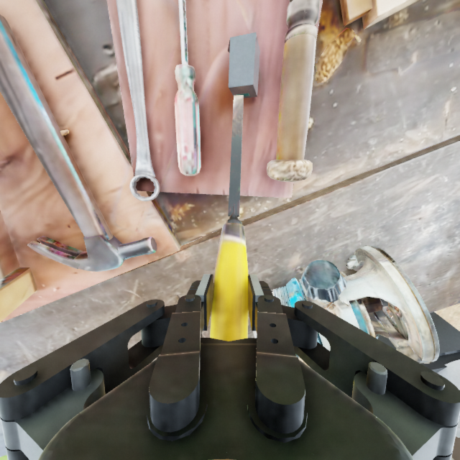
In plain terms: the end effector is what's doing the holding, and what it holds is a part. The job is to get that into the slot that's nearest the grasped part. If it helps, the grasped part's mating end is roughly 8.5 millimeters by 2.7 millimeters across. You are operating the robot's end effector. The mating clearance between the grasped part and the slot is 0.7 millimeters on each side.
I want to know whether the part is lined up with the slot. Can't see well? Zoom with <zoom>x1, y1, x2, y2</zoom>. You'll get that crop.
<zoom>200, 80, 300, 180</zoom>
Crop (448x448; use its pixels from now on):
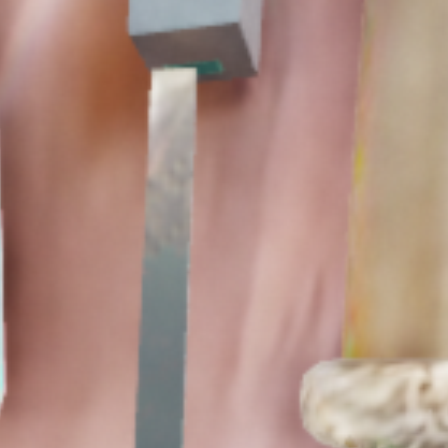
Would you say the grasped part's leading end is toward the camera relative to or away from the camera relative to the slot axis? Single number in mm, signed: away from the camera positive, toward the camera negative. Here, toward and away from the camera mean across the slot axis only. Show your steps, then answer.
Leading end at (174, 70), slot at (194, 68)
Gap along the axis ≈ 4.1 mm
Pushed straight in, it lands at (175, 47)
Its miss has a component of 21.1 px toward the camera
Scale that way ≈ 2.67 px/mm
Offset = 21.1 / 2.67 = 7.9 mm
=> -7.9
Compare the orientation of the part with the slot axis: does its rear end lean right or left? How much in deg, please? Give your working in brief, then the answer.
Leading end at (174, 70)
50 mm back along its center line: (164, 304)
If it were straight, that would be at (162, 338)
The difference has a component of 1.7 px right
At about 5.18 px/mm, that's 1.7 / 5.18 = 0.3 mm
Its rear end leans asin(0.3 / 50) = 0° that way
=> 0 degrees
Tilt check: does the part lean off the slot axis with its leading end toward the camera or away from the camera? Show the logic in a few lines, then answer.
If it were straight, the part would be seen about 65° from end-on
It's seen about 46° from end-on
Its rear end leans 65 - 46 = 19° toward the camera, so its leading end points away from the camera
=> Away
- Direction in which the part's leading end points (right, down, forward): [0.04, -0.98, 0.18]
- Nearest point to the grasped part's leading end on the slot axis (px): (193, 91)
